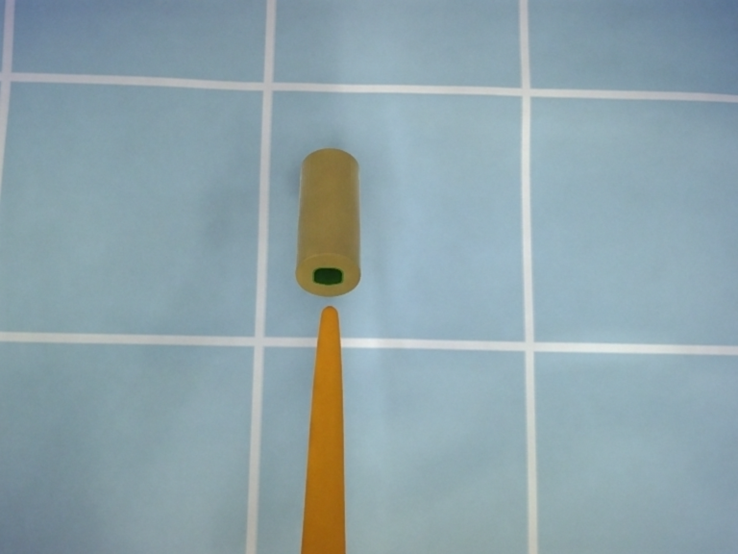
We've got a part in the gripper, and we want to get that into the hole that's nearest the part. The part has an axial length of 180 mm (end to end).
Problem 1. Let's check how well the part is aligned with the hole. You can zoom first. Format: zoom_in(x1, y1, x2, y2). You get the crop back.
zoom_in(260, 250, 430, 420)
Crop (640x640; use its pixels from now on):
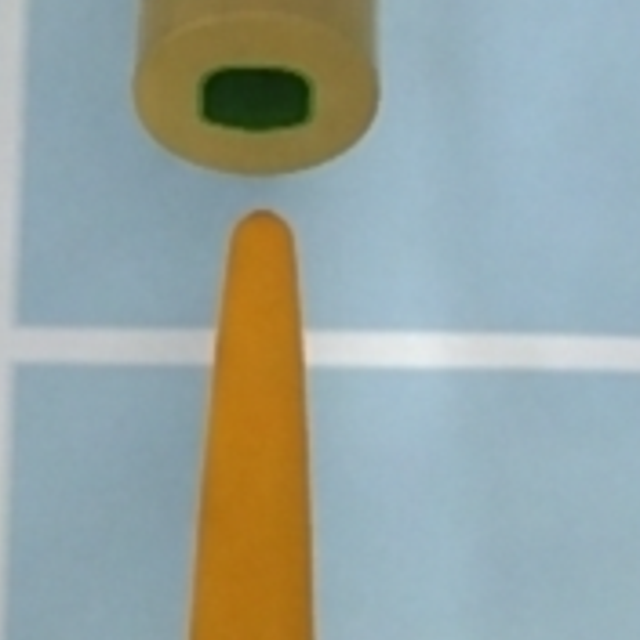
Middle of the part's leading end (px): [263, 215]
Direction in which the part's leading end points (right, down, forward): [-0.01, -0.77, 0.63]
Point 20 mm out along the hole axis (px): [250, 350]

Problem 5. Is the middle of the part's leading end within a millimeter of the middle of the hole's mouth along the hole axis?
No
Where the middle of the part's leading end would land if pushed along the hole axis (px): [264, 150]
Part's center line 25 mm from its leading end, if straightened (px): [257, 542]

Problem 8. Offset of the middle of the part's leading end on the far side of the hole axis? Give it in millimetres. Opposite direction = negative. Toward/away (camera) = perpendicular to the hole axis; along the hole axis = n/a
5

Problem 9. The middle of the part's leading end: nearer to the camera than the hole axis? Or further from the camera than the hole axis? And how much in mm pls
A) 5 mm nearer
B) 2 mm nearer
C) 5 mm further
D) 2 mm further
C

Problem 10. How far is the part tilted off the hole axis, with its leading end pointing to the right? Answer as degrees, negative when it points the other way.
0.5

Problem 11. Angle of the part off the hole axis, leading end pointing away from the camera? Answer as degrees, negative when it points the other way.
-0.8
